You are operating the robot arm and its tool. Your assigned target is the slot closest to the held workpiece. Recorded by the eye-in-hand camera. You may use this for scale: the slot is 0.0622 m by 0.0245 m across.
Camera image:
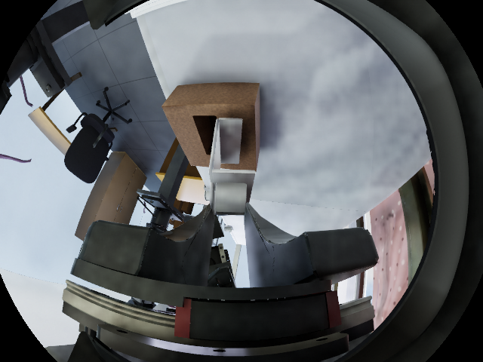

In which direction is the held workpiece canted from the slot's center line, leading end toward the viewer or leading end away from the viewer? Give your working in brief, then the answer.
Leading end at (229, 142)
50 mm back along its center line: (226, 184)
If it were straight, that would be at (216, 186)
The difference has a component of 3.6 px toward the viewer
At about 0.53 px/mm, that's 3.6 / 0.53 = 6.8 mm
Its rear end leans asin(6.8 / 50) = 8° that way, so its leading end points away from the viewer
Answer: Away
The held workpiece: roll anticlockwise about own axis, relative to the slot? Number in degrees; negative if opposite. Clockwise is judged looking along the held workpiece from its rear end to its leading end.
-7
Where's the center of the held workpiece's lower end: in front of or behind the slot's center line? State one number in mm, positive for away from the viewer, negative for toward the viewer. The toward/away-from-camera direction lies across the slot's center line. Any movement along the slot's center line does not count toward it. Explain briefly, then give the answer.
Leading end at (229, 142), slot at (210, 137)
Gap along the axis ≈ 8.3 mm
Pushed straight in, it lands at (230, 136)
Its miss has a component of 7.7 px toward the viewer
Scale that way ≈ 0.62 px/mm
Offset = 7.7 / 0.62 = 12.4 mm
Answer: -12.4
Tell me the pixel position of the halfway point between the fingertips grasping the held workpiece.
(229, 200)
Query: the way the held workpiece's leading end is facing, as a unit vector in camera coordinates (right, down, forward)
[-0.01, -0.83, 0.56]
